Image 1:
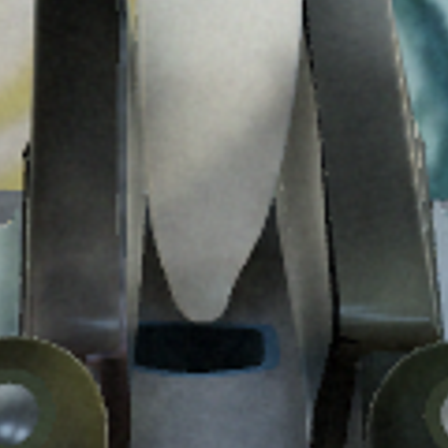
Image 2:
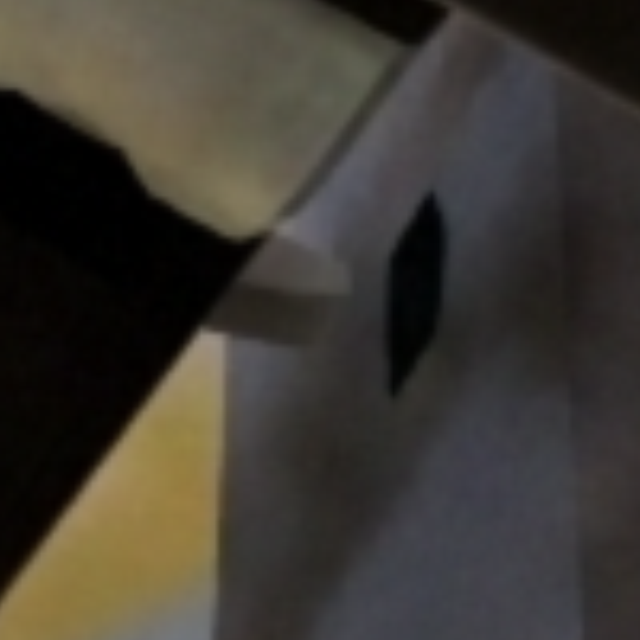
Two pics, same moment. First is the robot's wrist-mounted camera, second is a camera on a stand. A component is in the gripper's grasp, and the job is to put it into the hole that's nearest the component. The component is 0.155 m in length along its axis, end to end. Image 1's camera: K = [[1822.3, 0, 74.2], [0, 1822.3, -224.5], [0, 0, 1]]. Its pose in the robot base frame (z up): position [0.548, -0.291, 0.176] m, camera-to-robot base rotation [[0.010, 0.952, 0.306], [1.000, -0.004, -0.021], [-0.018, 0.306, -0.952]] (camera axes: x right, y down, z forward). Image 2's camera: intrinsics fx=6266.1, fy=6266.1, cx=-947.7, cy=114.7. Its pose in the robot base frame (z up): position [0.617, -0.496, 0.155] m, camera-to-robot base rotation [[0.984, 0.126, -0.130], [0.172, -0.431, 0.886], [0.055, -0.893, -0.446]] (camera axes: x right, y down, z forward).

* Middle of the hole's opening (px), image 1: [193, 349]
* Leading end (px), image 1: [200, 309]
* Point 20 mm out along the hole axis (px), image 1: [199, 188]
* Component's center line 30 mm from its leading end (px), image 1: [217, 26]
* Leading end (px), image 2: [337, 310]
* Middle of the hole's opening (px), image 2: [415, 286]
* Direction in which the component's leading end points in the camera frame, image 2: [0.94, 0.35, -0.03]
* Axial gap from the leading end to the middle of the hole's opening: 1.9 mm
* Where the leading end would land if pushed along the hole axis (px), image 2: [383, 331]
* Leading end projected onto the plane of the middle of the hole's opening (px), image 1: [199, 323]
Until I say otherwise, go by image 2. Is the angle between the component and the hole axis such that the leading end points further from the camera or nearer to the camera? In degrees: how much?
Nearer, 3.1 deg
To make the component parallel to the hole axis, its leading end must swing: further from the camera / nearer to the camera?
Further
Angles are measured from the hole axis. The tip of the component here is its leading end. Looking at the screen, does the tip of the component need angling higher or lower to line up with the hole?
Lower
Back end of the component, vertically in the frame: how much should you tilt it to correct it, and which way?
4.2°, up
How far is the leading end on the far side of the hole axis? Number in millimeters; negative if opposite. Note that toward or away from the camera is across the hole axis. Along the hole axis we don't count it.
1.6
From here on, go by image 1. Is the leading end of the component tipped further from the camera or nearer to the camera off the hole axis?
Nearer
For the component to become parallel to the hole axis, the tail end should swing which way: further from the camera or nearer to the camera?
Nearer
